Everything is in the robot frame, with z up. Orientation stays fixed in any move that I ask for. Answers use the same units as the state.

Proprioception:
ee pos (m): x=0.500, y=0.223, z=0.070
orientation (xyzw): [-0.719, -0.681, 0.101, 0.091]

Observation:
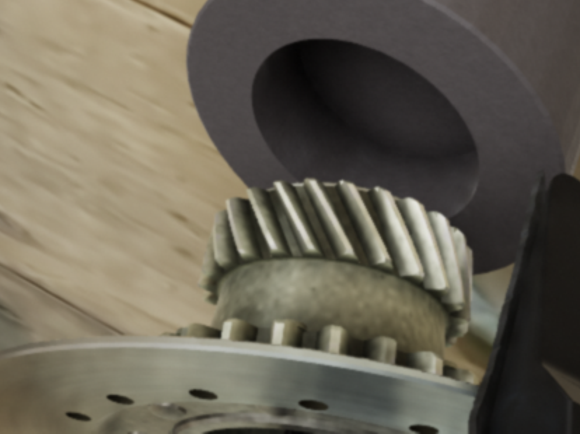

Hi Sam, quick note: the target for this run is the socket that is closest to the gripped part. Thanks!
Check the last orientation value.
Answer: [-0.719, -0.681, 0.101, 0.091]
